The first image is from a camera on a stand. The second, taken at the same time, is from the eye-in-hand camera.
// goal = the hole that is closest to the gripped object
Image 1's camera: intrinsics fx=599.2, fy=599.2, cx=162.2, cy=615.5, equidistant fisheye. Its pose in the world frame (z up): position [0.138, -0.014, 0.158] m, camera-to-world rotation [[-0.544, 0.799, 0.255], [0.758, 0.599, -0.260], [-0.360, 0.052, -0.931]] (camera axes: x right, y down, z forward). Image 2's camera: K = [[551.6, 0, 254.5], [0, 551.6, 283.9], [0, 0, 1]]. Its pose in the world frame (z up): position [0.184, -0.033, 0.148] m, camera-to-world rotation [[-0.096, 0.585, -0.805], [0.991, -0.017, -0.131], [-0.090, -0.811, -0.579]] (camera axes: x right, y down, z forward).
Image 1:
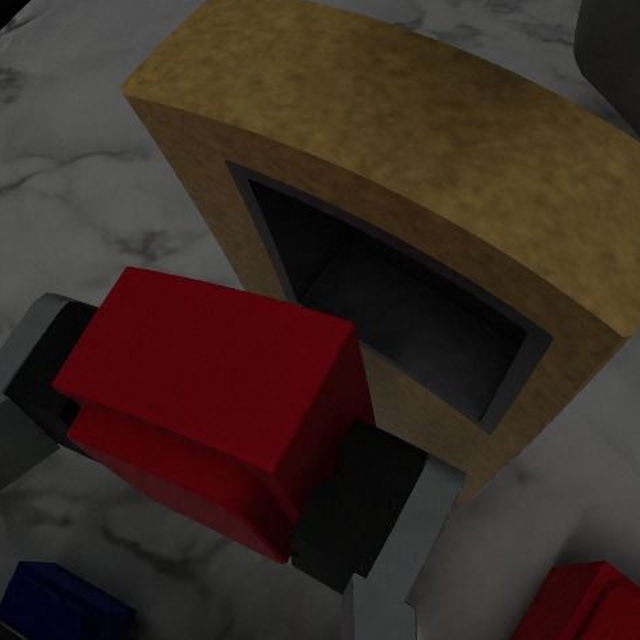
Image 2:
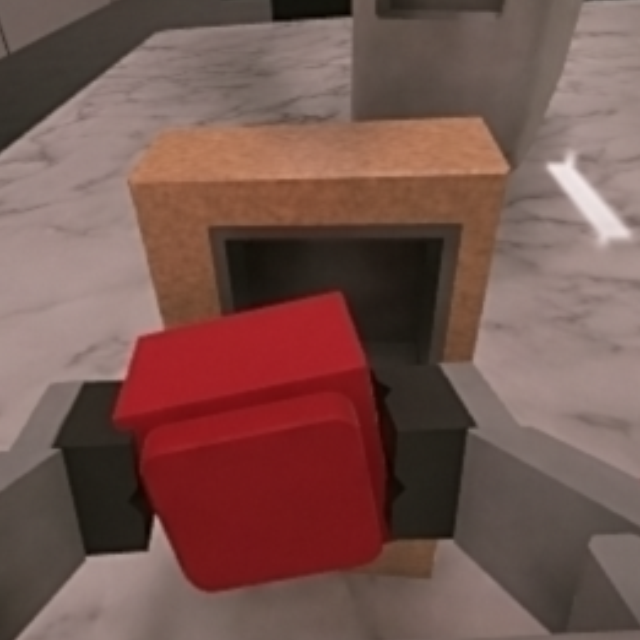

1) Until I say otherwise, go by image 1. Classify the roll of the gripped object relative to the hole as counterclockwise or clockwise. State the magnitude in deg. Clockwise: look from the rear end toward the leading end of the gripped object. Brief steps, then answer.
Across its leading end, its midline runs from (173, 328) to (371, 393)
Matched to the hole, that would run from (168, 319) to (371, 401)
So it's rolled about 9° counterclockwise
Answer: counterclockwise, 9°
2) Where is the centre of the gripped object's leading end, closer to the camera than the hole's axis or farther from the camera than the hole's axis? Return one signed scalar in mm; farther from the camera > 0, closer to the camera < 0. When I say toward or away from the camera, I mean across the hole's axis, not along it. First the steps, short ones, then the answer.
Image 1: leading end at (265, 355), hole at (385, 310)
Image 2: leading end at (260, 394), hole at (331, 322)
Let g be the gap along the axis, d the offset away from image 1's camera, and s the offset to the right in image 1
s ≈ -9.1 mm
In image 1 it looks 14.9 mm out along the axis: 0.93 g + 0.36 d + 0.02 s = 14.9
In image 2 it looks 12.3 mm out along the axis: 0.64 g + 0.74 d + 0.22 s = 12.3
Solving: g = 13.1 mm, d = 8.0 mm
Answer: 8.0
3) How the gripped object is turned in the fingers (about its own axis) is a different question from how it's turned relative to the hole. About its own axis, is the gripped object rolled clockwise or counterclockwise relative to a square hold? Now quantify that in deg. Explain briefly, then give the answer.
Across its leading end, its midline runs from (173, 328) to (371, 393)
Square in the fingers, that would run from (167, 317) to (371, 403)
So it's rolled about 11° counterclockwise
Answer: counterclockwise, 11°
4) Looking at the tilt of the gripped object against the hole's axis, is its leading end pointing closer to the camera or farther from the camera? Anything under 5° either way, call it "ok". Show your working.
If it were straight, the gripped object would be seen about 79° from end-on
It's seen about 68° from end-on
Its rear end leans 79 - 68 = 11° closer to the camera, so its leading end points farther from the camera
Answer: farther
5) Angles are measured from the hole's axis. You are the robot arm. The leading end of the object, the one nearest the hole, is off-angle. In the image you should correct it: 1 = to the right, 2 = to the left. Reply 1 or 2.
1
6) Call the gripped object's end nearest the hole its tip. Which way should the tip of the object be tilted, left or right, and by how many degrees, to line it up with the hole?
Right, 7 degrees
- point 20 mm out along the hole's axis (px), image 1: (297, 430)
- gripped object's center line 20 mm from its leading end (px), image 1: (195, 478)
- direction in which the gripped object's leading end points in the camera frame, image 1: [0.48, -0.87, -0.07]
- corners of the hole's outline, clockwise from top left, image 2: (223, 238), (444, 237), (424, 394), (244, 387)
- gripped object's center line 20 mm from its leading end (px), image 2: (266, 490)
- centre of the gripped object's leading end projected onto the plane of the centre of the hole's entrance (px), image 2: (269, 341)
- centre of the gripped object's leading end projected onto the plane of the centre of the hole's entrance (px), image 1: (318, 285)
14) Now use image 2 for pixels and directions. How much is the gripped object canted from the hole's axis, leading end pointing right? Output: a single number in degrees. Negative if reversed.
-9
